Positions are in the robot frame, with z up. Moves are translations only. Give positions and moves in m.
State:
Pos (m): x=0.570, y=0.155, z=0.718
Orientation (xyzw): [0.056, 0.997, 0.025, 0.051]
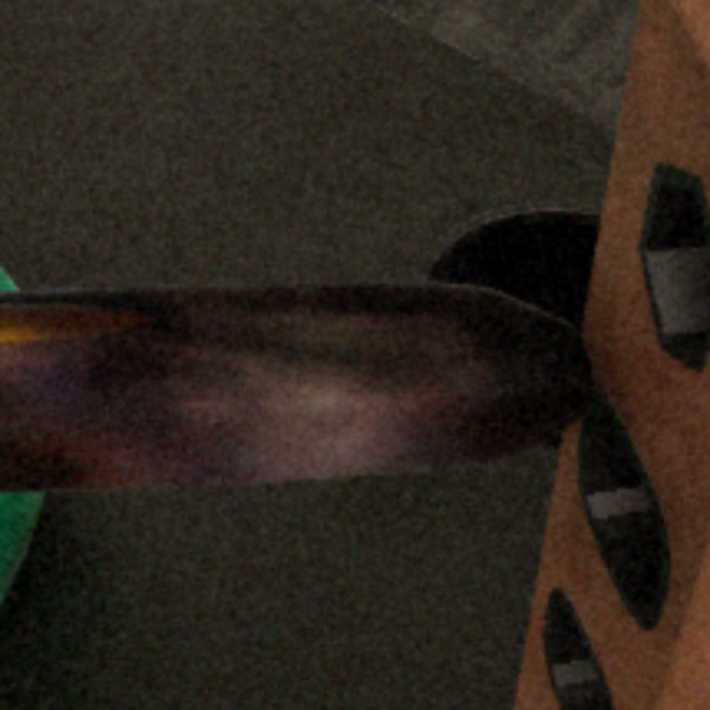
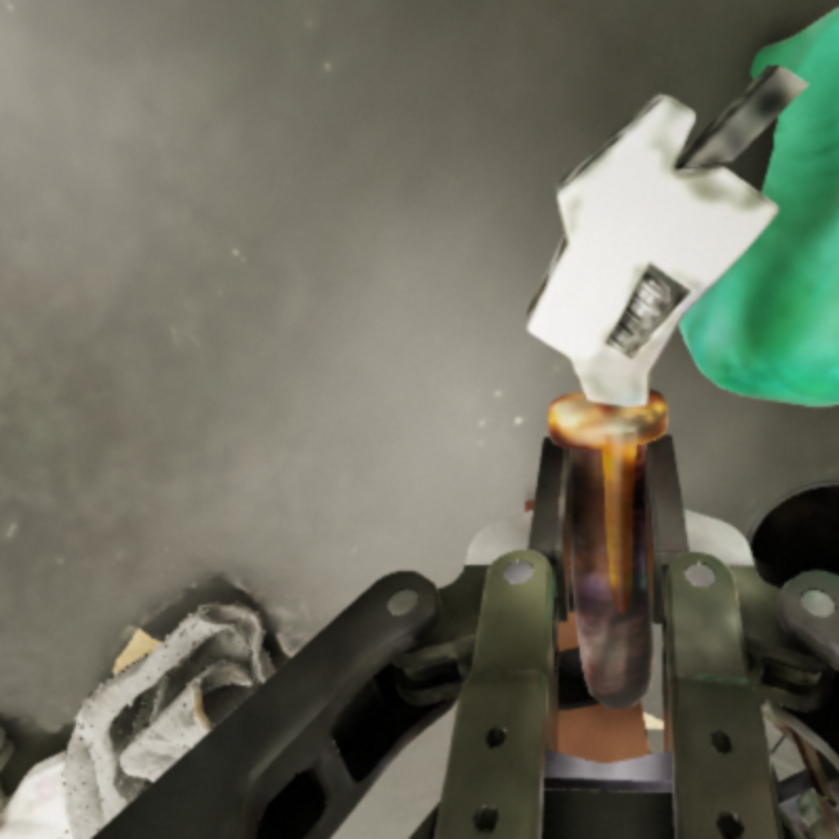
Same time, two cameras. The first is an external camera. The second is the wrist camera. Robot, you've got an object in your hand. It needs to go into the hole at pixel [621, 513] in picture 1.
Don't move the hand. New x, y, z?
x=0.570, y=0.155, z=0.718
